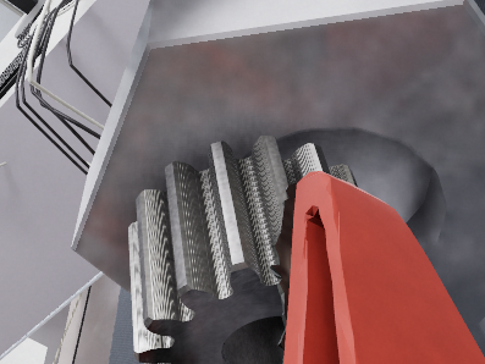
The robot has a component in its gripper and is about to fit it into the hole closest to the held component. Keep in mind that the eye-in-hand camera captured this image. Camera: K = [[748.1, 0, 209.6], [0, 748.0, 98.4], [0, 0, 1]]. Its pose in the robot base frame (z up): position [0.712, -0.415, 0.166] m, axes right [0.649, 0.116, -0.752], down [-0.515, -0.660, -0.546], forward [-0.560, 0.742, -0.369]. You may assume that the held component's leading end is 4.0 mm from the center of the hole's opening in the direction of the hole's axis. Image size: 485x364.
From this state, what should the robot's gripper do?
Swing the component's back end 6.9 degrees to the left and 5.8 degrees toward the viewer, pivoting on its leading end. Shift the component 14.5 mm to the right and 5.8 mm away from the viewer. Then guide it straight in.
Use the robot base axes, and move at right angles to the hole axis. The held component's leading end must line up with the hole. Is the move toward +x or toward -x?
+x
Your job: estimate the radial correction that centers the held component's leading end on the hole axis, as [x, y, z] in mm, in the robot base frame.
[6.9, 1.1, -13.9]
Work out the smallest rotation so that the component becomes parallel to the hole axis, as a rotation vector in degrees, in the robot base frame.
[-9, -1, -1]
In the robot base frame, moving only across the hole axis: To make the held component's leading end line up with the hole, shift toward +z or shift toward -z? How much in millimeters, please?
13.9 mm -z
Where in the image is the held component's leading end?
(246, 220)
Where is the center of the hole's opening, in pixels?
(325, 221)
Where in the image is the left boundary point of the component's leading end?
(130, 241)
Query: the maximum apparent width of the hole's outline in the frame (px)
239
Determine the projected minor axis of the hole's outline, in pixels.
171
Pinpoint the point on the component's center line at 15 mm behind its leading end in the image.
(260, 289)
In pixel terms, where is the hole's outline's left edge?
(208, 231)
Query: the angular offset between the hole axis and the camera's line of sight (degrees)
44.6
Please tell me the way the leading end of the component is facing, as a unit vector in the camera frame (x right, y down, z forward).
[-0.12, -0.63, 0.77]
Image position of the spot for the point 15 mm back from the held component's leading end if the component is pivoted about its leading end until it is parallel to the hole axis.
(248, 285)
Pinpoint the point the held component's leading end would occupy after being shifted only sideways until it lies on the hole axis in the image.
(328, 236)
